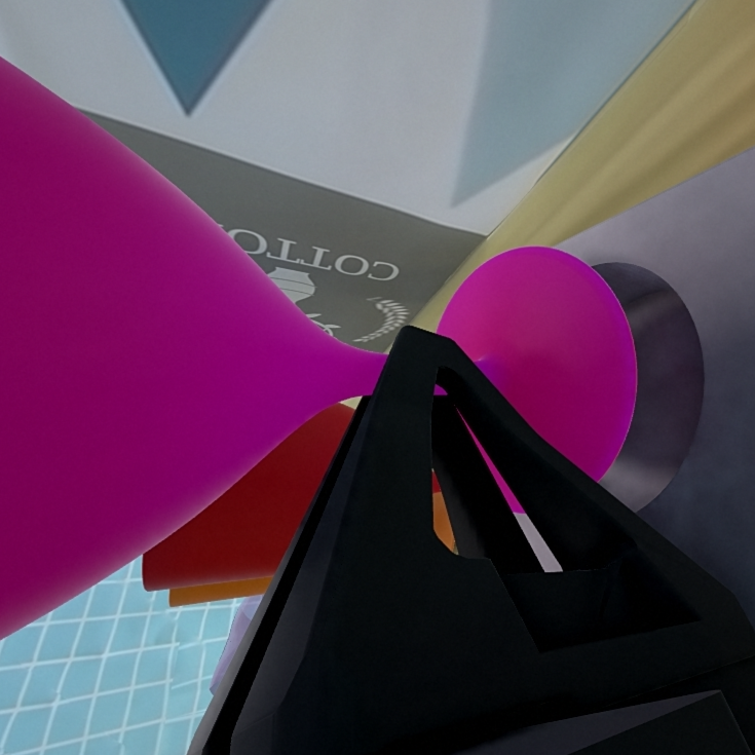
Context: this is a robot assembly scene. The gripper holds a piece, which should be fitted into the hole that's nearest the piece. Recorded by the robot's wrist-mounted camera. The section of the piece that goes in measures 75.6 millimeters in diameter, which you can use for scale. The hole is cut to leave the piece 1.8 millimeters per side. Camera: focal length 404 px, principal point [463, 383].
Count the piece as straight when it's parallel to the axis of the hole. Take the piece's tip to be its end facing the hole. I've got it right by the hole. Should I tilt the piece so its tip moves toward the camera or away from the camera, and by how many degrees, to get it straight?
Tip toward the camera, 15°
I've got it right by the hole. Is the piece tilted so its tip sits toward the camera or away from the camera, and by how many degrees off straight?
Tip away from the camera, 15°
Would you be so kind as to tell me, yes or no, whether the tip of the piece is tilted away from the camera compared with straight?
Yes
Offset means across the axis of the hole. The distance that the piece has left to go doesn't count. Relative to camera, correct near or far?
Near
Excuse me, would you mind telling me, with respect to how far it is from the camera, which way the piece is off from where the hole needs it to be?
Too far from the camera
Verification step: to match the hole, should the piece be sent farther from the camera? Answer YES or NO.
NO
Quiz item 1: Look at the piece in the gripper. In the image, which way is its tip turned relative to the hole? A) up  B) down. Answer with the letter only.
A
